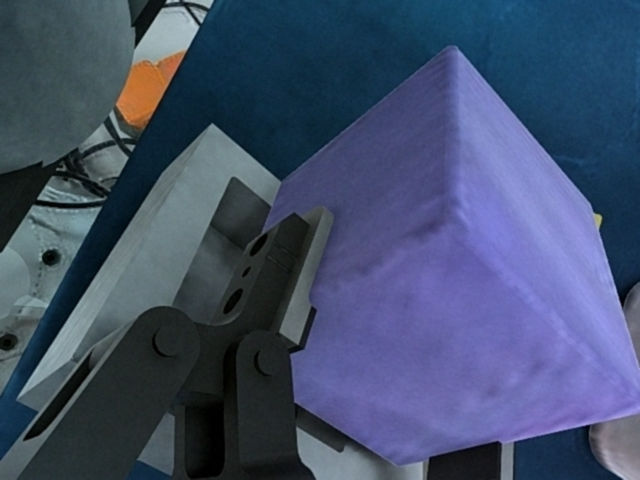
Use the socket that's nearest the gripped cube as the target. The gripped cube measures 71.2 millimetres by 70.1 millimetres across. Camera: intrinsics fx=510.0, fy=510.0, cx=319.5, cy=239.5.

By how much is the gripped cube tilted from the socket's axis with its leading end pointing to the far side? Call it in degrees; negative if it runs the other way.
2
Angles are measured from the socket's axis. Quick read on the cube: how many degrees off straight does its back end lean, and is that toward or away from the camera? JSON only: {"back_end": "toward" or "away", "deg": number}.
{"back_end": "toward", "deg": 2}
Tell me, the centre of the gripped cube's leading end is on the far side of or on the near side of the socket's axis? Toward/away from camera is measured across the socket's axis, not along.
far side
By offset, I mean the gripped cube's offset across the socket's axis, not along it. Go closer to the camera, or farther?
Closer.
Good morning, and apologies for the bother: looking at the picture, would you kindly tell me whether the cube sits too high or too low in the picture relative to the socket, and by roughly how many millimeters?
Too low, by 11 mm
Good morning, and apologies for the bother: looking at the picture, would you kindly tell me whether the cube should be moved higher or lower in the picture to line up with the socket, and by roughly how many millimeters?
Higher, by 11 mm
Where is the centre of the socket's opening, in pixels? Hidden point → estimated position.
(284, 305)
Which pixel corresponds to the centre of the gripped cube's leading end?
(334, 315)
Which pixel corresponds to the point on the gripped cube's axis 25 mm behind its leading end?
(393, 285)
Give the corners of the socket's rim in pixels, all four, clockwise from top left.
(232, 174), (365, 283), (343, 455), (153, 340)
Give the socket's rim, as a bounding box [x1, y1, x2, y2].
[153, 174, 365, 455]
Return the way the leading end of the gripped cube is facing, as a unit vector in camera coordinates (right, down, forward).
[-0.67, 0.44, 0.60]
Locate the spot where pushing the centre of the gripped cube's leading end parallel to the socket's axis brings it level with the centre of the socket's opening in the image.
(304, 330)
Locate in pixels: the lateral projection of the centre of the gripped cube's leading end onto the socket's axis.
(313, 288)
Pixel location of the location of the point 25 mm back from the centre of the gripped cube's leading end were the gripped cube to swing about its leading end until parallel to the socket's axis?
(394, 285)
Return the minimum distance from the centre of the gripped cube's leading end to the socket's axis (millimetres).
11
